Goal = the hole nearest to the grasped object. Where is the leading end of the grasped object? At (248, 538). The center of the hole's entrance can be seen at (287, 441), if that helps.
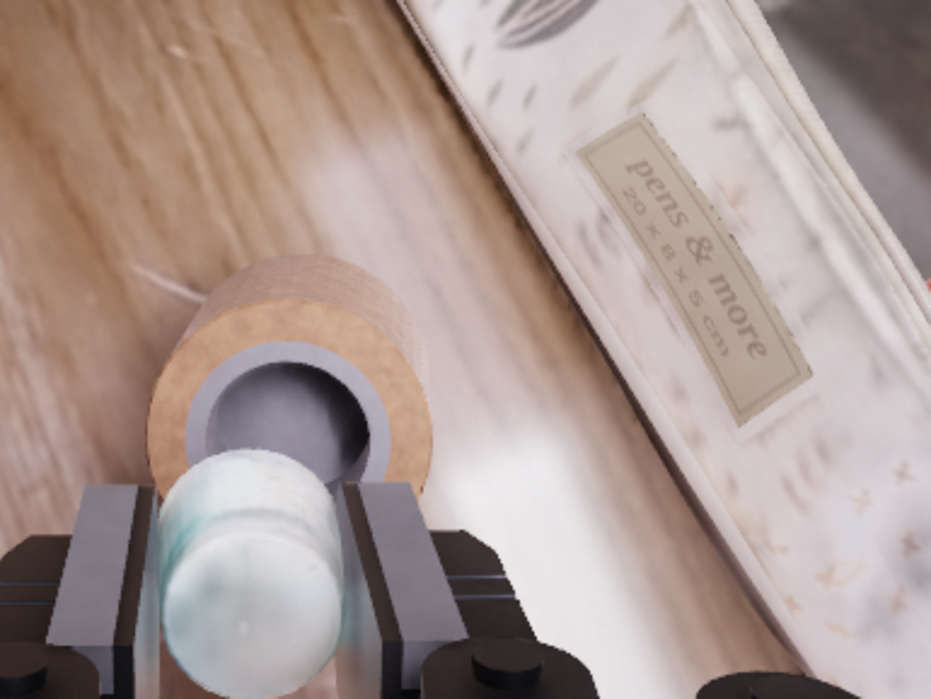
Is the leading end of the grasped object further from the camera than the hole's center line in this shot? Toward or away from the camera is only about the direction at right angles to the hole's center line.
Yes
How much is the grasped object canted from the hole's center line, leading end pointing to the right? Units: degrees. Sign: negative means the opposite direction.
-7
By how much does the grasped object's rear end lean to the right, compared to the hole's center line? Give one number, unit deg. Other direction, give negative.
+7
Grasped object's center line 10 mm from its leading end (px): (250, 575)
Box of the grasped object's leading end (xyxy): [155, 449, 340, 624]
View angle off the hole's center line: 17 degrees
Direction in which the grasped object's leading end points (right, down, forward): [-0.03, -0.24, 0.97]
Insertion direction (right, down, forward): [0.08, -0.23, 0.97]
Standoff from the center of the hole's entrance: 32.9 mm
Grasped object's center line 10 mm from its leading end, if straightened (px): (238, 574)
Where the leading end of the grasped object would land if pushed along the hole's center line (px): (274, 443)
